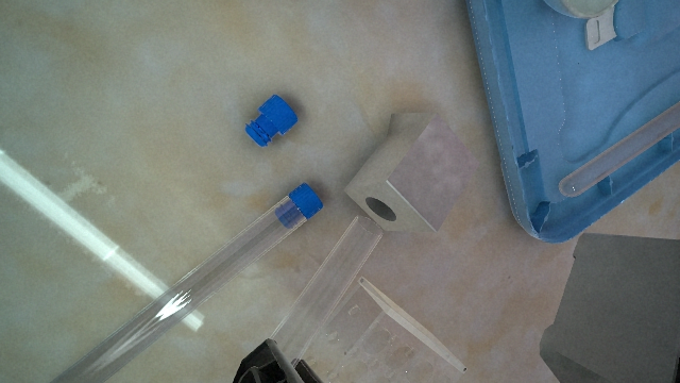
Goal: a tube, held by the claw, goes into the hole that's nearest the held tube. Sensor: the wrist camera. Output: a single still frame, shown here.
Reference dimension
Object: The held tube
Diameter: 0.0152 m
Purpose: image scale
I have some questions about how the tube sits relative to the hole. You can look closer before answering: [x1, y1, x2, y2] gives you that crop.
[270, 160, 440, 330]
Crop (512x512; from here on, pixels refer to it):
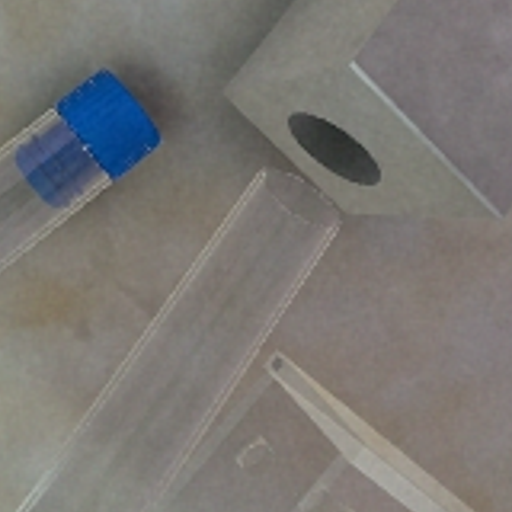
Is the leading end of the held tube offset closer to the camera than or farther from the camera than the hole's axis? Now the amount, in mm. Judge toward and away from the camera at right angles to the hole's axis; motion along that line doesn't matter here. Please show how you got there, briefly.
Leading end at (299, 199), hole at (333, 149)
Gap along the axis ≈ 7.9 mm
Pushed straight in, it lands at (326, 161)
Its miss has a component of 13.3 px farther from the camera
Scale that way ≈ 2.31 px/mm
Offset = 13.3 / 2.31 = 5.8 mm
Final answer: 5.8 mm farther
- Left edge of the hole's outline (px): (288, 117)
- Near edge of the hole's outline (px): (346, 132)
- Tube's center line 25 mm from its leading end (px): (208, 331)
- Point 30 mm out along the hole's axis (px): (219, 307)
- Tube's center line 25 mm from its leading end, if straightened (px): (204, 330)
